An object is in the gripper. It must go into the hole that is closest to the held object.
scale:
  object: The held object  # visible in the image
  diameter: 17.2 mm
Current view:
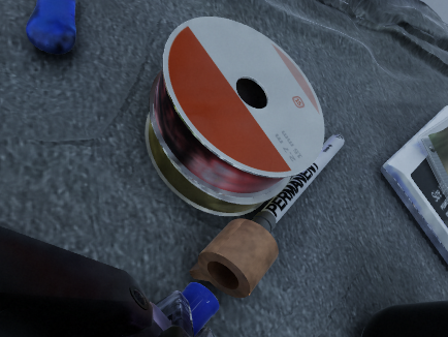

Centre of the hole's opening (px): [222, 275]
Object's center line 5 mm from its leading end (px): [197, 303]
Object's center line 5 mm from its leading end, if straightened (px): [197, 303]
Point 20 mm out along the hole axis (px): [196, 305]
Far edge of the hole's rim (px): [216, 281]
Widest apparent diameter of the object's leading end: 39 px
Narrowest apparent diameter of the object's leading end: 15 px
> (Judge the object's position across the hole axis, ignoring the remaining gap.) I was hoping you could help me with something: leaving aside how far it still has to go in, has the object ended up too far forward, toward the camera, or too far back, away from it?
forward
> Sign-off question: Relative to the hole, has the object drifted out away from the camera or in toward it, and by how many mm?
In toward the camera, 1.7 mm
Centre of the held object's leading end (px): [204, 295]
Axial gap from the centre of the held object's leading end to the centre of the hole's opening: 14.5 mm
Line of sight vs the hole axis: 62°
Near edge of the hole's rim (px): [228, 268]
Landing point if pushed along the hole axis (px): [222, 273]
